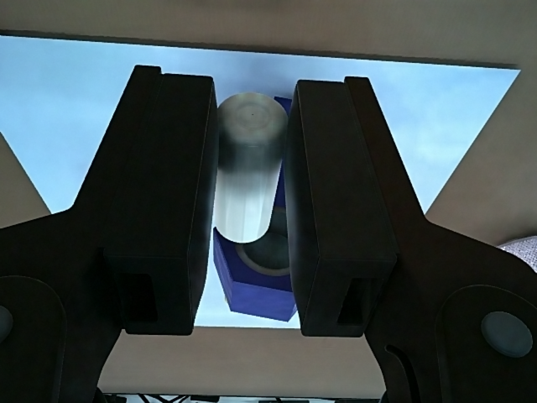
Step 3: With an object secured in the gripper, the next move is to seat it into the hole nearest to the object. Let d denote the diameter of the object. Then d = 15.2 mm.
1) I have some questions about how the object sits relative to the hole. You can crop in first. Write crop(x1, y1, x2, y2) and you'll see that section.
crop(150, 80, 460, 390)
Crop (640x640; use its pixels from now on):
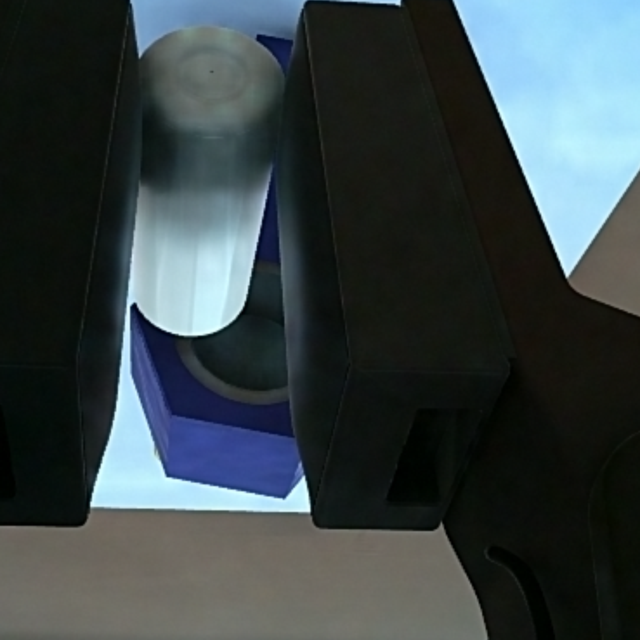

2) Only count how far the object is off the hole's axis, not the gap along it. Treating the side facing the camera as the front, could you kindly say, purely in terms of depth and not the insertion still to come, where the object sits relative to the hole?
In front of it

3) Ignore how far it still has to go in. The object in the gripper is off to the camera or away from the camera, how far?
To the camera, 4.3 mm.

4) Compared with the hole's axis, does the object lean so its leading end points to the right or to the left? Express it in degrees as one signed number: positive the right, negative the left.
-0.3

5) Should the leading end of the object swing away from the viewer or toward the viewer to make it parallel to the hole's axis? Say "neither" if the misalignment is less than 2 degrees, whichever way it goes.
neither

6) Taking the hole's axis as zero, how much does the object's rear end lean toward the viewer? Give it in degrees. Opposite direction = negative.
0.8
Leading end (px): (190, 287)
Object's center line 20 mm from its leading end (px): (199, 194)
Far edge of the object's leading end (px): (198, 241)
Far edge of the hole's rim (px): (263, 271)
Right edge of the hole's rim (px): (325, 338)
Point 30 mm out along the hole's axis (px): (284, 203)
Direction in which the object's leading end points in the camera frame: [-0.10, 0.57, 0.82]

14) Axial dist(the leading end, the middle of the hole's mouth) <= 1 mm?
No
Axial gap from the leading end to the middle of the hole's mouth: 14.9 mm
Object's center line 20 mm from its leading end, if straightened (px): (198, 192)
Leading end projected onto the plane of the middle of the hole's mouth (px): (185, 342)
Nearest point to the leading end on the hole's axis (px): (268, 272)
